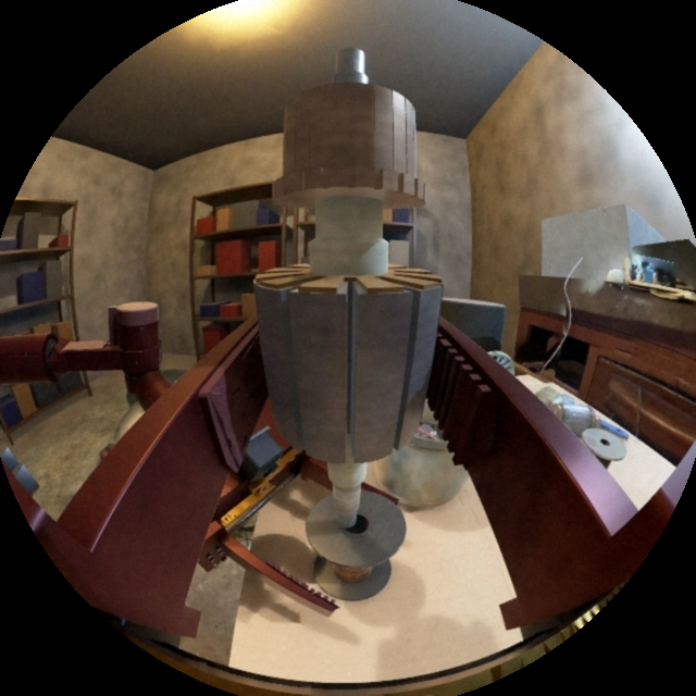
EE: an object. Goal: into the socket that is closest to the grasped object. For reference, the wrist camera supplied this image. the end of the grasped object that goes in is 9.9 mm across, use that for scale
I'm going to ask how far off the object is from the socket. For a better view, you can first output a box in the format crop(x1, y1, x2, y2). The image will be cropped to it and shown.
crop(280, 460, 390, 570)
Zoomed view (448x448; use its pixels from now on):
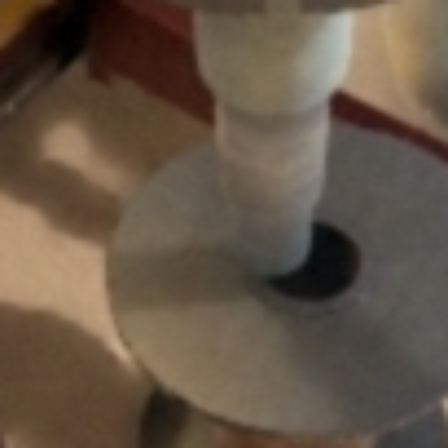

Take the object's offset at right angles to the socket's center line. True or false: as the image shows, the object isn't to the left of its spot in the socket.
False

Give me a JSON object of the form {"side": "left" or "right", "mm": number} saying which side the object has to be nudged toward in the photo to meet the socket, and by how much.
{"side": "right", "mm": 5.3}

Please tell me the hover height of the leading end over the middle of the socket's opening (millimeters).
5.6 mm

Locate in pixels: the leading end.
(271, 246)

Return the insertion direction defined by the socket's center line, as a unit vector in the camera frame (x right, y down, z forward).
[-0.02, 0.96, 0.26]

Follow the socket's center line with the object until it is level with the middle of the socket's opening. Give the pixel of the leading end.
(270, 269)

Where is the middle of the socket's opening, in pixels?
(310, 259)

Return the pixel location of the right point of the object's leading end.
(309, 248)

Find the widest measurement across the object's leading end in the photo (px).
76 px

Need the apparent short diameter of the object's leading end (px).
64 px

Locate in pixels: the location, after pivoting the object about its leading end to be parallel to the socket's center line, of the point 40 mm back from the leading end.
(276, 34)

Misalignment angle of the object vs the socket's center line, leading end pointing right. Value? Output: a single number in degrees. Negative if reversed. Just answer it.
0.1

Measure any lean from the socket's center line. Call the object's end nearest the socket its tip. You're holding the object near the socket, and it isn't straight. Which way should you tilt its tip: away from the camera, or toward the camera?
toward

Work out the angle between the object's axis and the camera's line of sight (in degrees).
25.7°
